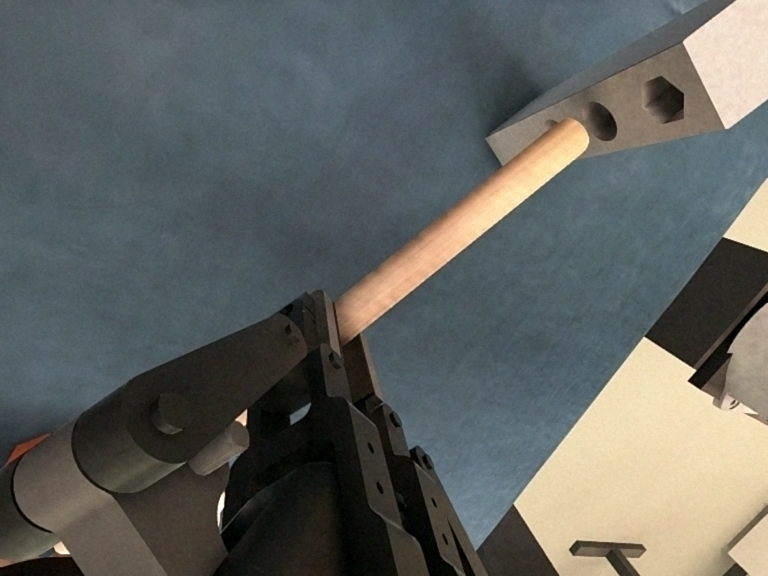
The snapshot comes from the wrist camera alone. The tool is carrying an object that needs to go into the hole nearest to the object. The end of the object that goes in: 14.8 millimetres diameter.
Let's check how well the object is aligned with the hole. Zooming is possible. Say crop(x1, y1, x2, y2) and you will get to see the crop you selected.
crop(440, 30, 660, 250)
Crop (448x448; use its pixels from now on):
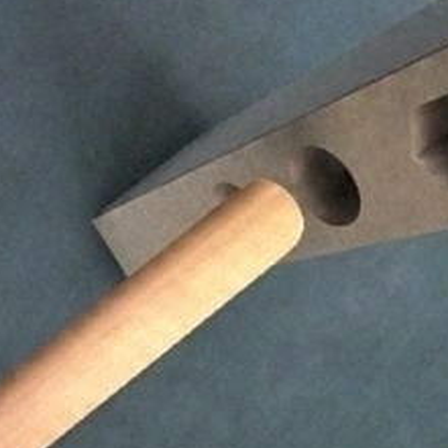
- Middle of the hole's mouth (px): (324, 187)
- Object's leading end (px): (277, 208)
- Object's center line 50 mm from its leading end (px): (68, 378)
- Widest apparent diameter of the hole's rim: 91 px
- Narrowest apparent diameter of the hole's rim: 56 px
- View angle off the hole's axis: 59°
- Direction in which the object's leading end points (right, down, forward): [0.78, -0.63, 0.03]
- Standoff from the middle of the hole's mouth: 10.9 mm
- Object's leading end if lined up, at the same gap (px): (276, 223)
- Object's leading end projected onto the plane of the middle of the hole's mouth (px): (325, 172)
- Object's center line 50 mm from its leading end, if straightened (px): (59, 374)

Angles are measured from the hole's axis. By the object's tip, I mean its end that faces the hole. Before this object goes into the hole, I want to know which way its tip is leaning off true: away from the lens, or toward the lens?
Away from the lens

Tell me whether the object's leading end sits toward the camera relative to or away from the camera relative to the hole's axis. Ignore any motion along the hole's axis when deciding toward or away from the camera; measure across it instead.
Toward

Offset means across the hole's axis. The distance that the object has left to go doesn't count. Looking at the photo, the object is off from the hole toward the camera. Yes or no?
Yes

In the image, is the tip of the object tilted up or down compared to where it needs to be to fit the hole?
up

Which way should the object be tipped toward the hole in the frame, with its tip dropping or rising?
dropping
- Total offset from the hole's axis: 3.6 mm
